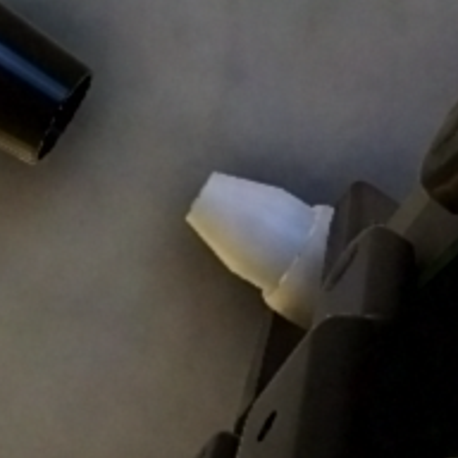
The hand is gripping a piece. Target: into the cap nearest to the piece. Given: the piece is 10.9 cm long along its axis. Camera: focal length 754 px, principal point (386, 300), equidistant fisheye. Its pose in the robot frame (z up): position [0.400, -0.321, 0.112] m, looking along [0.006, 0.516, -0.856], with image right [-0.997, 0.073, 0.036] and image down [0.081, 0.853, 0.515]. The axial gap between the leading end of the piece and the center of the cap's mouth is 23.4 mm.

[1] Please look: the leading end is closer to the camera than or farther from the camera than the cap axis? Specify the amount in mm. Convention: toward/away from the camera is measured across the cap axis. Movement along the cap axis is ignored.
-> Unclear from this view: somewhere between 2 mm closer and 9 mm farther. A closer look or another angle would help.
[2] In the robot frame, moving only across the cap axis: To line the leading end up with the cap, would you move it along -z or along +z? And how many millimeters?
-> 0 mm
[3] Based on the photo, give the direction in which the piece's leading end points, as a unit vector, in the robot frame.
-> [0.76, -0.65, 0.00]
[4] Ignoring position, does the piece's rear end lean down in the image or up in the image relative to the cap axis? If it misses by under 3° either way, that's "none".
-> none
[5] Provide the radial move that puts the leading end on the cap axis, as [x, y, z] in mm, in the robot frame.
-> [0.4, 0.4, 0.5]
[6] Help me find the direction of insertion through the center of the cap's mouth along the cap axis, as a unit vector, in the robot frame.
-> [0.76, -0.65, 0.00]
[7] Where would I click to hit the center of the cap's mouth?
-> (64, 117)
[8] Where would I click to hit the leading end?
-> (199, 195)
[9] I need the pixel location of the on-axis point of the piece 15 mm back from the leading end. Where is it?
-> (283, 246)
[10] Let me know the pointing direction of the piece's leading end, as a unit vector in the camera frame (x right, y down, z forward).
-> [-0.81, -0.49, -0.33]
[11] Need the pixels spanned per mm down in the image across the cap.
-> 6.9
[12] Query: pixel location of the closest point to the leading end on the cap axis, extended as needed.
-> (197, 199)
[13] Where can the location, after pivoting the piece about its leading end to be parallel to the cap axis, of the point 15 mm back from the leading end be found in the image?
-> (283, 246)
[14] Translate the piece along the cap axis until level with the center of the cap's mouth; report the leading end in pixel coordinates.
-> (67, 113)
